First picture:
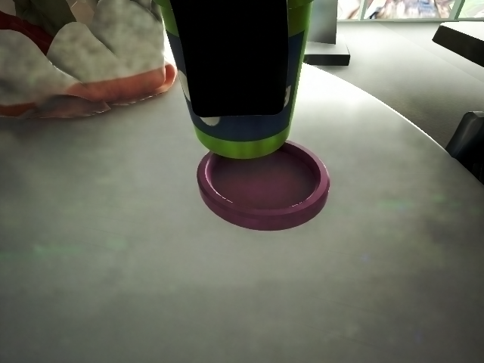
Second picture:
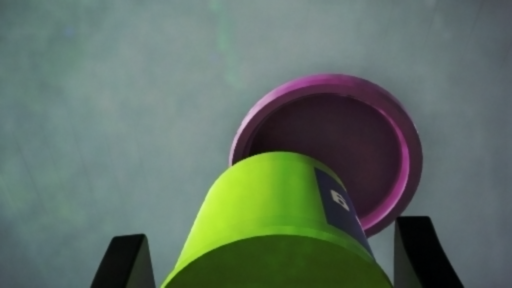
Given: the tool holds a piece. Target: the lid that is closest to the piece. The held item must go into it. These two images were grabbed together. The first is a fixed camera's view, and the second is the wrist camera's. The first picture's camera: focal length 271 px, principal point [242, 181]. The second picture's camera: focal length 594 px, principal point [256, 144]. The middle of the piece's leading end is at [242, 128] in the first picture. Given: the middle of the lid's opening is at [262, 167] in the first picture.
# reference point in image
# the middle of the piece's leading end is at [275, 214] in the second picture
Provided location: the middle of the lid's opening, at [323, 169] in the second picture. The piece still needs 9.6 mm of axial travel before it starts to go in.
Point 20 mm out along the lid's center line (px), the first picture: [264, 117]
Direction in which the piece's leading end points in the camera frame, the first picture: [0.03, 0.71, 0.70]
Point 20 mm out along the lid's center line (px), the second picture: [322, 205]
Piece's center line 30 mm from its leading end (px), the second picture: [278, 284]
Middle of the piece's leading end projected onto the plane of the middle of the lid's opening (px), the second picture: [278, 197]
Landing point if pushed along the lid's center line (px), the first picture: [242, 150]
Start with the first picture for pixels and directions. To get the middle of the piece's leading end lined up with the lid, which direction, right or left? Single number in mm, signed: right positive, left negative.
7.7
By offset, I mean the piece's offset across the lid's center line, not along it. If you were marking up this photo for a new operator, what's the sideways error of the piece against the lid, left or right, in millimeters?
Left, 7.7 mm
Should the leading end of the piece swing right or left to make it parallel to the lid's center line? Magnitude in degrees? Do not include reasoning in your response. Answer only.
Left, 0.4°
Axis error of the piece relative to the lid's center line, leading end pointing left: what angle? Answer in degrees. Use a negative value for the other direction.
-0.4
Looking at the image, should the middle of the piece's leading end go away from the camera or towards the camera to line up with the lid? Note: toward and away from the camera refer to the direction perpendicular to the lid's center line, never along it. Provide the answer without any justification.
Towards
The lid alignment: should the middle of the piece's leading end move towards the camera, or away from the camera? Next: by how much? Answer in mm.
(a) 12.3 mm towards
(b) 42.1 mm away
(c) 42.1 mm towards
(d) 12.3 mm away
a
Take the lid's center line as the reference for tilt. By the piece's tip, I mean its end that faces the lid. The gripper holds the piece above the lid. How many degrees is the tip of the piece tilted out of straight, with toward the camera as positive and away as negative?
-6.0°
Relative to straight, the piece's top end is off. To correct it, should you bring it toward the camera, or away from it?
away
